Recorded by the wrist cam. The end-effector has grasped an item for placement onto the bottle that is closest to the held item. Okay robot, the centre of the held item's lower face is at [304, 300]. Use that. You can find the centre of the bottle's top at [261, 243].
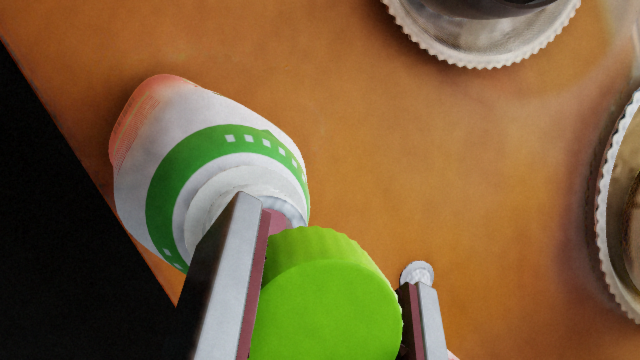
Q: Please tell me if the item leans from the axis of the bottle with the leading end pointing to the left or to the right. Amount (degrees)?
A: 7° right

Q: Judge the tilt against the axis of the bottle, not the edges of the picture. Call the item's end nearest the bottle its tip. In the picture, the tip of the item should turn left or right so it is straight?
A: left

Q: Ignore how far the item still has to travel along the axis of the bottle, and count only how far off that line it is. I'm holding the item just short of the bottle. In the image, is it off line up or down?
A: down

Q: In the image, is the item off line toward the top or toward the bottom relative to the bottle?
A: Toward the bottom

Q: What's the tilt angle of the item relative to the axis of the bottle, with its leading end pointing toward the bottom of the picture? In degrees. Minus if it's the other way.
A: 0

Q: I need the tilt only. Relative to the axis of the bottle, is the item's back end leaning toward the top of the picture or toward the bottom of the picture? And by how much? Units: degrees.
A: 0°

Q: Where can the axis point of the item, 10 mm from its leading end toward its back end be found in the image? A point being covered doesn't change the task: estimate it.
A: [315, 323]

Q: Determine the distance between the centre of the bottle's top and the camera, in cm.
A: 15.1 cm

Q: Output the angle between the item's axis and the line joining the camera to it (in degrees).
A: 28

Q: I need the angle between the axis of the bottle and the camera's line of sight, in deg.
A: 24

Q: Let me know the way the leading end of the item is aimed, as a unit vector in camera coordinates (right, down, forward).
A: [-0.23, -0.23, 0.95]

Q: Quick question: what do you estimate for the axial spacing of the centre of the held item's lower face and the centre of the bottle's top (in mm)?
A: 33.4

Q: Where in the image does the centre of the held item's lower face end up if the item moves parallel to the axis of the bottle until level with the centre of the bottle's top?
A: [261, 247]

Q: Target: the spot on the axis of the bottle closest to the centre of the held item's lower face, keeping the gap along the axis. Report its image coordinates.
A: [304, 296]

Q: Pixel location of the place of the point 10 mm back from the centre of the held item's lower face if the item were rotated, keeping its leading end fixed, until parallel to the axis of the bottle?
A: [321, 322]

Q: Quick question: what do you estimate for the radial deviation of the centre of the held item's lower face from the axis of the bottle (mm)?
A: 0.8
